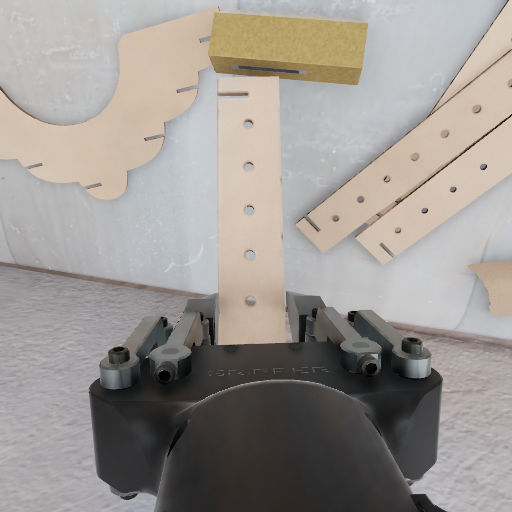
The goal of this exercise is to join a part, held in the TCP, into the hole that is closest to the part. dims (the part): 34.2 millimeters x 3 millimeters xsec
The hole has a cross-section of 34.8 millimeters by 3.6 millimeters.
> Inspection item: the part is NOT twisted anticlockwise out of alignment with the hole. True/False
True

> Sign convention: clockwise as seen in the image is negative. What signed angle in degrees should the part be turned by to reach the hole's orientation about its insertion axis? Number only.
6

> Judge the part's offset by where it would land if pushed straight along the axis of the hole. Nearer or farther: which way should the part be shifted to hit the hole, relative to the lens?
Farther

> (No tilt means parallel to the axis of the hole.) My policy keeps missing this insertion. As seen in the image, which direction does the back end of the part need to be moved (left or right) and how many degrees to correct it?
Left, 9 degrees

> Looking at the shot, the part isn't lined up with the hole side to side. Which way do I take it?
Right

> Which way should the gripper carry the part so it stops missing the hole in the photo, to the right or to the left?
It should carry it to the right.

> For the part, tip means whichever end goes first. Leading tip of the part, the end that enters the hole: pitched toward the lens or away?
Away
